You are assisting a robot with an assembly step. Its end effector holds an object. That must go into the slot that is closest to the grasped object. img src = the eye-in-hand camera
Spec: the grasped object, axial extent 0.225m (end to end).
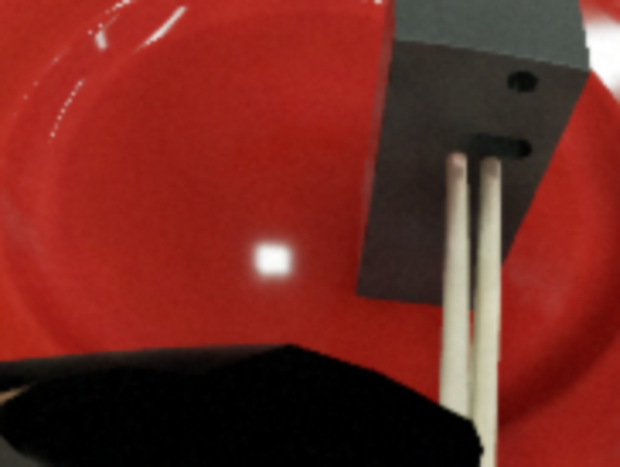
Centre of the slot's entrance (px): [499, 146]
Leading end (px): [473, 156]
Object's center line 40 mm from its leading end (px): [470, 349]
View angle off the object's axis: 67°
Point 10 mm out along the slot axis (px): [501, 183]
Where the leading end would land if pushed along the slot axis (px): [473, 145]
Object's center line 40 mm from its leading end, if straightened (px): [477, 327]
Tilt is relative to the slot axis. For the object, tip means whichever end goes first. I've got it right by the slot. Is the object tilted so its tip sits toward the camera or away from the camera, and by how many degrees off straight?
Tip toward the camera, 18°
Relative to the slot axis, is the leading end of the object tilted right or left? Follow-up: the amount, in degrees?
Right, 2°
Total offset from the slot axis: 5.2 mm
